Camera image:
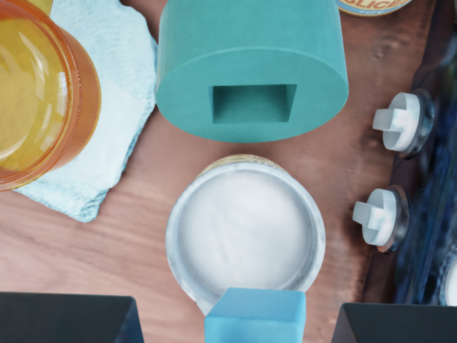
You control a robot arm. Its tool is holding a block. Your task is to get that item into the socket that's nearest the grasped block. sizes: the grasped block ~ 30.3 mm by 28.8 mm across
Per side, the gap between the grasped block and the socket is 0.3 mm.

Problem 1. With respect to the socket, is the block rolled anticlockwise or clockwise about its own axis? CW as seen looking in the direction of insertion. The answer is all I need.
Anticlockwise
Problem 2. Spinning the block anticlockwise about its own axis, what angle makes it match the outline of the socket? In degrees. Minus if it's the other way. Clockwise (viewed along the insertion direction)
-13
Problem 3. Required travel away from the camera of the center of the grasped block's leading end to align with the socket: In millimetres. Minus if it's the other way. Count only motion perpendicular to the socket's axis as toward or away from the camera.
-9.7
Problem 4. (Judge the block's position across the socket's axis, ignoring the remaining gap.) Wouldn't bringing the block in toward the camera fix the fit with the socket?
Yes
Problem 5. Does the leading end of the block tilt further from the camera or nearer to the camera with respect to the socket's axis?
Nearer
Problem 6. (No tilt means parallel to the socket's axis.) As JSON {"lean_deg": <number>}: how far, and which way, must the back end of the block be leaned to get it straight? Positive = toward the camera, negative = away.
{"lean_deg": 23}
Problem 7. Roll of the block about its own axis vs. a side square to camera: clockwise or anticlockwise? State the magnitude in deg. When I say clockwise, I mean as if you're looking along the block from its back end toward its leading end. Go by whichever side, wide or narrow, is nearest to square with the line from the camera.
Anticlockwise, 11 deg
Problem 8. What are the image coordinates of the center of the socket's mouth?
x=251, y=105
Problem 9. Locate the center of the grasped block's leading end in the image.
x=258, y=302
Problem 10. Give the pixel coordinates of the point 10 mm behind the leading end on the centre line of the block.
x=258, y=330
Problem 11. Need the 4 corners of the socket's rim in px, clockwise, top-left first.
x=207, y=86, x=297, y=83, x=288, y=122, x=212, y=123
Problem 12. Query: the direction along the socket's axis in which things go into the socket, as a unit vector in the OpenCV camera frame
[-0.01, -0.94, 0.34]
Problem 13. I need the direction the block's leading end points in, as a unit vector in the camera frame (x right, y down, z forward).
[-0.03, -1.00, -0.06]
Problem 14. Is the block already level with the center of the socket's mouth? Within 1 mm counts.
No
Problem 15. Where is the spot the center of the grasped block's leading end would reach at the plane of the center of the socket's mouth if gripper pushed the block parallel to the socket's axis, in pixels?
x=251, y=117
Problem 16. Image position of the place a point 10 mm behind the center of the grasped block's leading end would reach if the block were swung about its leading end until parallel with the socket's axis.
x=259, y=333
